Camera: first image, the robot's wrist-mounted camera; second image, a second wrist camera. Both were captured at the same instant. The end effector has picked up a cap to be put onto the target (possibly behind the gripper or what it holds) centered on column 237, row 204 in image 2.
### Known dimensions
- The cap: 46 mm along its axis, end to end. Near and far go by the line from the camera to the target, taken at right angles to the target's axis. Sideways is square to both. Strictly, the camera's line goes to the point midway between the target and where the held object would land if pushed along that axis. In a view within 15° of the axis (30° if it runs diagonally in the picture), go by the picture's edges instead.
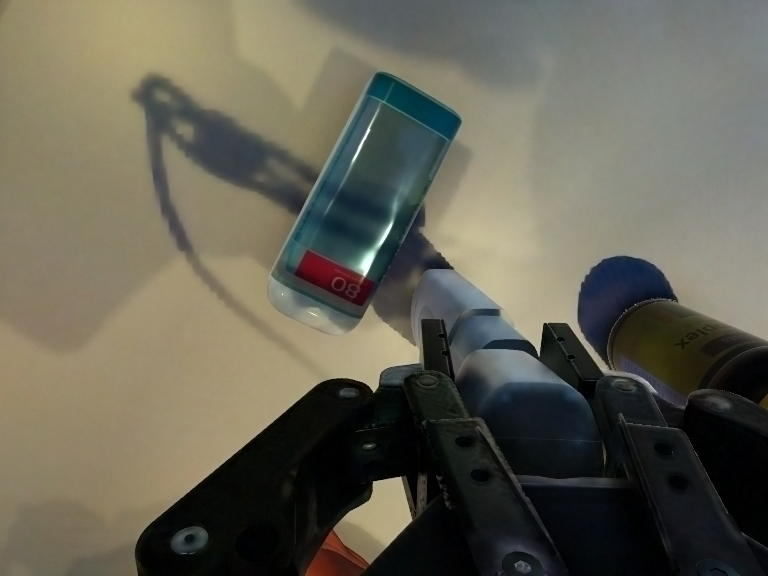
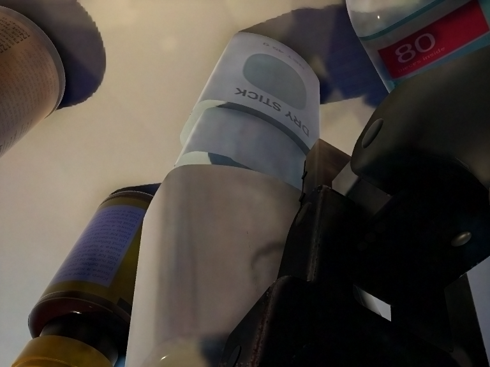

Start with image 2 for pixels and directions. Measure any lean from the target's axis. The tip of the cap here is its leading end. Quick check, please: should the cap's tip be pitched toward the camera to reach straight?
Yes
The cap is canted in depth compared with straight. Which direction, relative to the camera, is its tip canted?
Away from the camera
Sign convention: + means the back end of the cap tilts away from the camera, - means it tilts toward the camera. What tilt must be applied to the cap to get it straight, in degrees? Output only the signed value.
+5
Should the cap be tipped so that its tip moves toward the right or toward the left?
Its tip should move toward the right.
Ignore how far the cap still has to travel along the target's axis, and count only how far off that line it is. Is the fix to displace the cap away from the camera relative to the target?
Yes
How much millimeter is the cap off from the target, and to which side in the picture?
3.7 mm to the right
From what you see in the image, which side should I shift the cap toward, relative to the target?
The left
